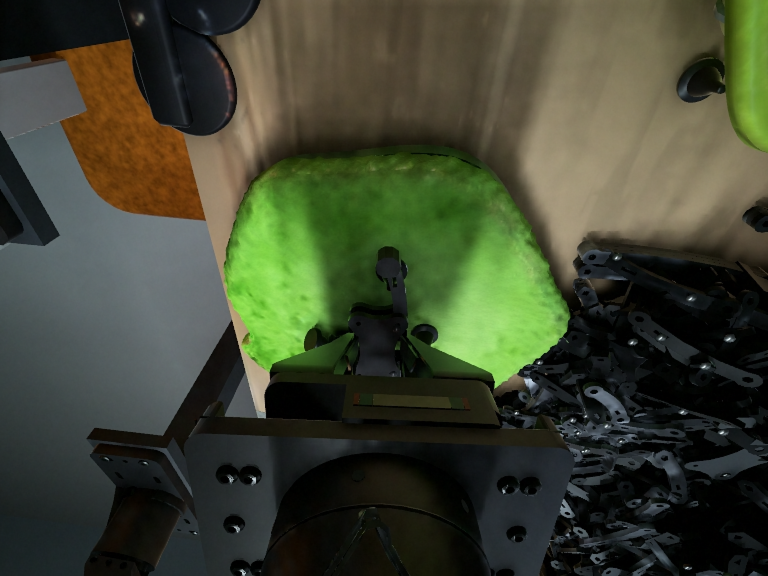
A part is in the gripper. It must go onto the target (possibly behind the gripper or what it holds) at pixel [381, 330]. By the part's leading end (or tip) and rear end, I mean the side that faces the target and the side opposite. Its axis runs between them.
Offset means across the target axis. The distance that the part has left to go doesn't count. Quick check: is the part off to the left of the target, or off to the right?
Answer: It's off to the left.
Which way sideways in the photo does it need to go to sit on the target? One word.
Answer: right
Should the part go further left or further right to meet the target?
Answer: right
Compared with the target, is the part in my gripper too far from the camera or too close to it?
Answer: It's too close to the camera.
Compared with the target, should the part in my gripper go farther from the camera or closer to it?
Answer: It should go farther from the camera.
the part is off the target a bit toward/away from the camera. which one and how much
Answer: toward, 7.7 mm
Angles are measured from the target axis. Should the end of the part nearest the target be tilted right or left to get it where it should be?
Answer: right
